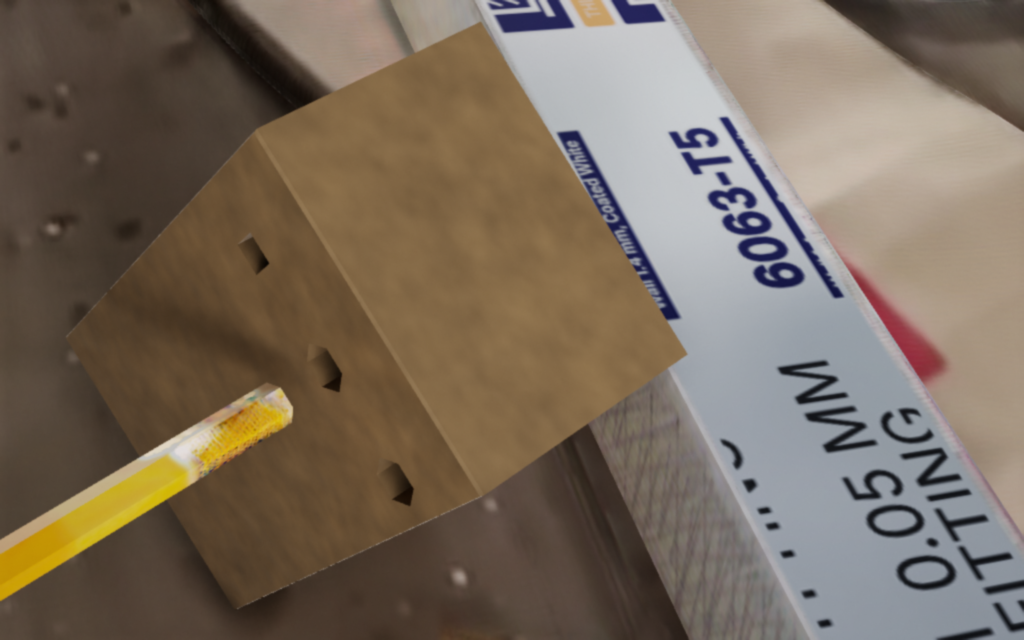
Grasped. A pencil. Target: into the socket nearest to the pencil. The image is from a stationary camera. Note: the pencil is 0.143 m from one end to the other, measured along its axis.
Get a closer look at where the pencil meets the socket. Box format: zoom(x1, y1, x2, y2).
zoom(60, 260, 370, 570)
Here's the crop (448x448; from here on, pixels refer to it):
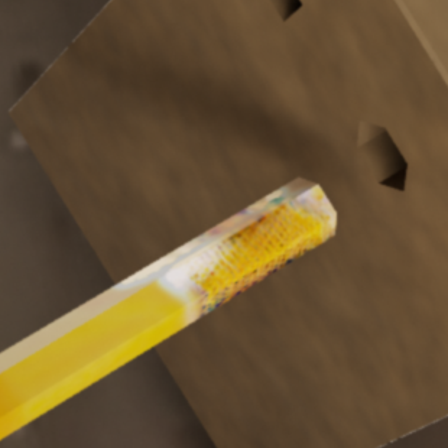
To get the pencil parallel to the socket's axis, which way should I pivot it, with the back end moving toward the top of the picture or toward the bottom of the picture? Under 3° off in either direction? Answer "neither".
neither
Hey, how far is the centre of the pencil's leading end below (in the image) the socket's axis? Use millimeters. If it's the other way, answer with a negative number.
1.2
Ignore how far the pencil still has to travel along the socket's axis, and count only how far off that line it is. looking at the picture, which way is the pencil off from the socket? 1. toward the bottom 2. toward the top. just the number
1
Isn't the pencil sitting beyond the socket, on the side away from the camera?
Yes
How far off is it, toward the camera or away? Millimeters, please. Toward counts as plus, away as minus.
-4.2 mm
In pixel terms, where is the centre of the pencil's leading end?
[316, 206]
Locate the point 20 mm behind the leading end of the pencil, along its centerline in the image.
[181, 287]
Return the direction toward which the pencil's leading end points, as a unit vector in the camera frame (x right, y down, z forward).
[0.71, -0.44, 0.55]
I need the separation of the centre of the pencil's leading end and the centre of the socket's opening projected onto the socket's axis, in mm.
8.7
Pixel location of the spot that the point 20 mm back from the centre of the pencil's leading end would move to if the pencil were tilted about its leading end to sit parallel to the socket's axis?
[181, 286]
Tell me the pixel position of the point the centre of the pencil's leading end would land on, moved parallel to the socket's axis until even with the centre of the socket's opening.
[372, 172]
